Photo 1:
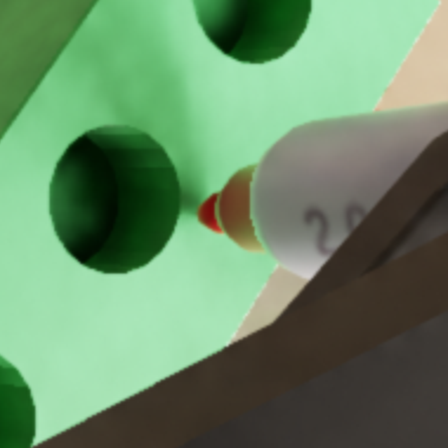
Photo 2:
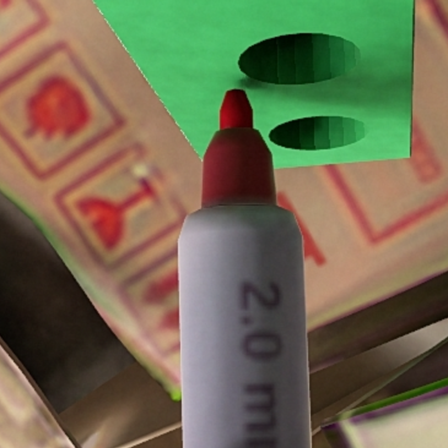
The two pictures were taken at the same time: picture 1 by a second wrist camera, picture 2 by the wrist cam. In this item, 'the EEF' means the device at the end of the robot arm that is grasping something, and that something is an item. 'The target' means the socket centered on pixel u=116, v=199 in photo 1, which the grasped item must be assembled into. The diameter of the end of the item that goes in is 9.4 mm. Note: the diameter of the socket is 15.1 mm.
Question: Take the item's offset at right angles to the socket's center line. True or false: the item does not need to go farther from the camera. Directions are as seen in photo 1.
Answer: True
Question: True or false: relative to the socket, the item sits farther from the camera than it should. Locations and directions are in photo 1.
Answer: True
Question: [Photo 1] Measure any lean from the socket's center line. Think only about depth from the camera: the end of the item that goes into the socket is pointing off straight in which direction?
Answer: Toward the camera
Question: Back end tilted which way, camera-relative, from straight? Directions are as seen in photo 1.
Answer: Away from the camera.
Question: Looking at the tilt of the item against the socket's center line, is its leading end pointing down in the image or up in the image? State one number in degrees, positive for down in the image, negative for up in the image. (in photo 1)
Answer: 4.0
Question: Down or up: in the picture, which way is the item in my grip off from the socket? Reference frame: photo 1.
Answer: down
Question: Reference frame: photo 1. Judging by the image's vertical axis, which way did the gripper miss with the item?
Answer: Down
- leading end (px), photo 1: x=204, y=214
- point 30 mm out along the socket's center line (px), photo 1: x=283, y=199
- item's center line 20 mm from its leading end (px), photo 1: x=325, y=201
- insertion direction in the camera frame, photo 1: [-0.66, 0.02, 0.75]
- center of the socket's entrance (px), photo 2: x=298, y=60
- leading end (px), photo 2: x=235, y=88
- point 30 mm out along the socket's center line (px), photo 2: x=308, y=297
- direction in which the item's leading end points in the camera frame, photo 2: [-0.03, -0.99, 0.12]
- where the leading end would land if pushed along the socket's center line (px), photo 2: x=235, y=82
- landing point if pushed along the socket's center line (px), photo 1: x=199, y=214
